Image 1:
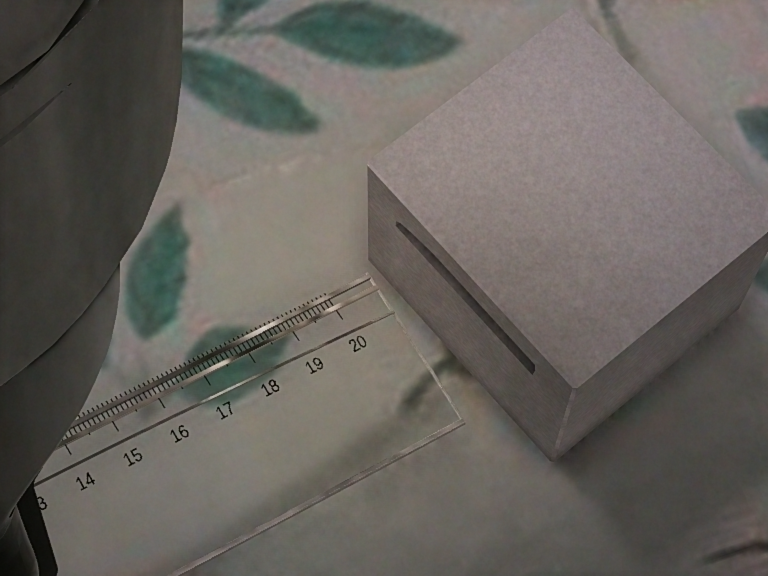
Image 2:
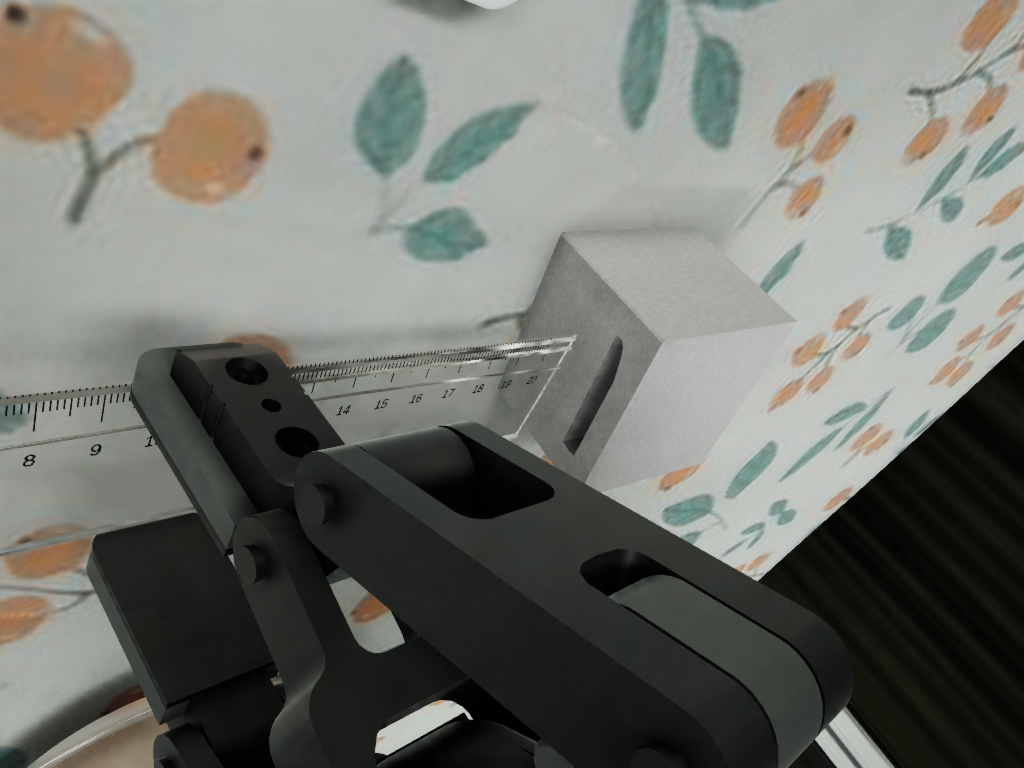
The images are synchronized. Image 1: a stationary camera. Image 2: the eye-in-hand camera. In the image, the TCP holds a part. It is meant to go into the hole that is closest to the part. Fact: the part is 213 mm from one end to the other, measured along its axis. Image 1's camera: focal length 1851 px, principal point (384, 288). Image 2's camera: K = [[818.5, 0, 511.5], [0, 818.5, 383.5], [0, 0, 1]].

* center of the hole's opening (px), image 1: (464, 294)
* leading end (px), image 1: (417, 345)
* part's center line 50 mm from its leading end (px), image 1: (195, 460)
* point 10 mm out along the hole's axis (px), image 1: (425, 324)
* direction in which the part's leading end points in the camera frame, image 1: [0.85, -0.43, 0.32]
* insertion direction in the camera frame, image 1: [0.77, -0.59, 0.24]
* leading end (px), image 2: (545, 388)
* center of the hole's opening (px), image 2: (594, 398)
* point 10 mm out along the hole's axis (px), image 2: (566, 404)
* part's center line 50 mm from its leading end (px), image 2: (404, 413)
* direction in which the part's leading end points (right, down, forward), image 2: [0.68, -0.11, 0.72]
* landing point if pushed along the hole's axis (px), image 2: (579, 382)
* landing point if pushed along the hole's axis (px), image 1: (464, 309)
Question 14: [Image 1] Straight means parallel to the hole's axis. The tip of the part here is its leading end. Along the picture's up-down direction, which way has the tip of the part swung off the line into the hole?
Downward
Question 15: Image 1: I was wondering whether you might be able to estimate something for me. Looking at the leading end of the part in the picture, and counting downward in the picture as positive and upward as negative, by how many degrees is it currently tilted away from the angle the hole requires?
+10°
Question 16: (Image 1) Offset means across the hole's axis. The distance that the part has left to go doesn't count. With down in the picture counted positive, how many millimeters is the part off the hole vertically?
2.3 mm
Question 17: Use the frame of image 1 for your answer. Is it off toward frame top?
No
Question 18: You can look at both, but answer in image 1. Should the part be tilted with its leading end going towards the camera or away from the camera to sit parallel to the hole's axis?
towards
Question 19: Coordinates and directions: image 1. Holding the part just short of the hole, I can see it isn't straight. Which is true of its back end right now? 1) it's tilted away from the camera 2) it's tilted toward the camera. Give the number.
2
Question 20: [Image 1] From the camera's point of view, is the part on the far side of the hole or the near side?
The far side
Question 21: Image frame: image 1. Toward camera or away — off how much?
6.9 mm away from the camera.
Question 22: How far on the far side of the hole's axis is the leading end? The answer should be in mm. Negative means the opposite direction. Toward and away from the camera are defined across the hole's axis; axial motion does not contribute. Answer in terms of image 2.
5.0
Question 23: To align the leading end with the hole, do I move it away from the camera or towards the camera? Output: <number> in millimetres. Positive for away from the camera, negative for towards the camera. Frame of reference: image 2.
-5.0
